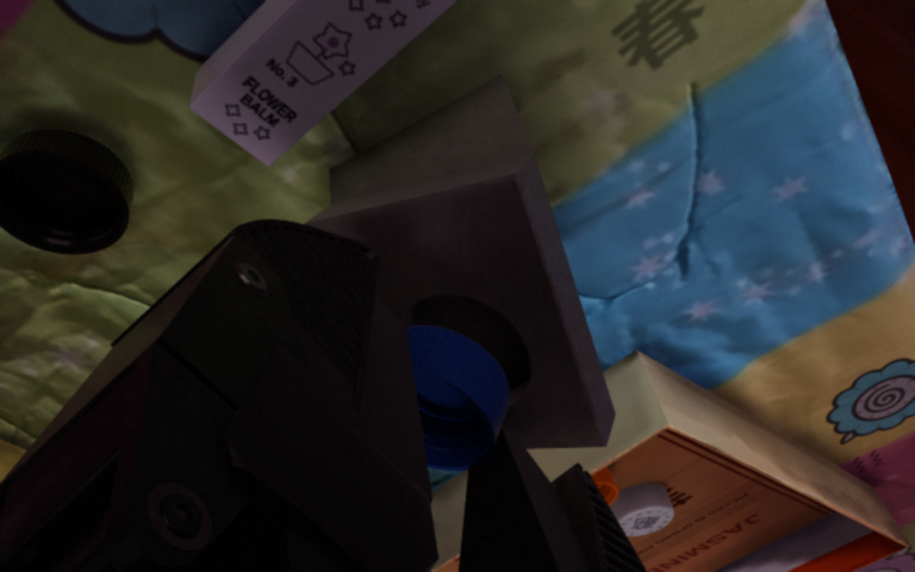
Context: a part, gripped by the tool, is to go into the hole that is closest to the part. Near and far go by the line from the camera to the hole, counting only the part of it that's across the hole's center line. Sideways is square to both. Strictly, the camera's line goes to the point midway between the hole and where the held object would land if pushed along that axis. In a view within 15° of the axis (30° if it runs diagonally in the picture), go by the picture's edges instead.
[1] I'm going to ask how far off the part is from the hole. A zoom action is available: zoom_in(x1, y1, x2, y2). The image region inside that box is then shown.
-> zoom_in(320, 170, 610, 460)
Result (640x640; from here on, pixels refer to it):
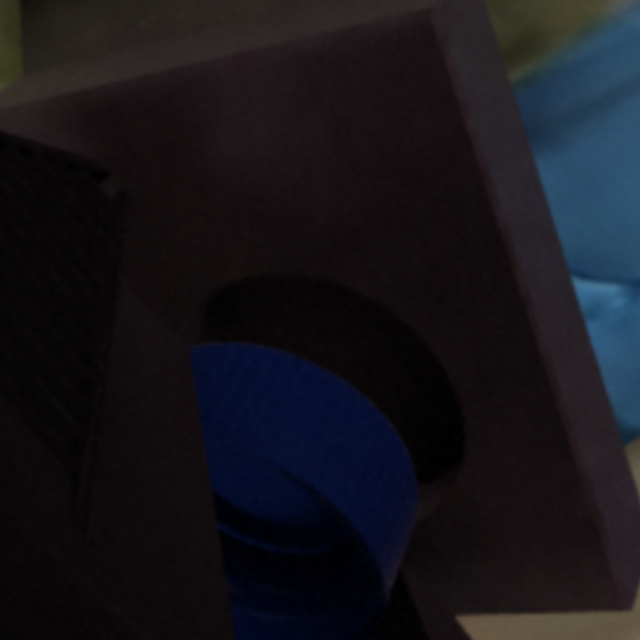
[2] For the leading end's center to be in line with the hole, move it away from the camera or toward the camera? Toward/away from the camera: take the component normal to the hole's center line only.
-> Away
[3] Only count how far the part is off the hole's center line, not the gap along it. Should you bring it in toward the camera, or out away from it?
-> Out away from it
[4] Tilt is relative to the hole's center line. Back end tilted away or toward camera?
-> away
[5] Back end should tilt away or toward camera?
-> toward
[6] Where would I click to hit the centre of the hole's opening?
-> (312, 411)
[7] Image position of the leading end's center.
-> (276, 450)
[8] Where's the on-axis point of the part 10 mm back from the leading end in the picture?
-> (239, 523)
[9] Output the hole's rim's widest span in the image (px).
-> 314 px
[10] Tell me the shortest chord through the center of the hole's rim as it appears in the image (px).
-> 237 px
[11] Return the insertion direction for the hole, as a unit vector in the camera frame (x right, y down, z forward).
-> [0.37, -0.47, 0.80]
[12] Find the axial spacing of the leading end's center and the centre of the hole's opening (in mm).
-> 10.3 mm
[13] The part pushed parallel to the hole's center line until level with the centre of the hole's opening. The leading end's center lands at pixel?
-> (312, 395)
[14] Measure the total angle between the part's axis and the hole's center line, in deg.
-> 10°
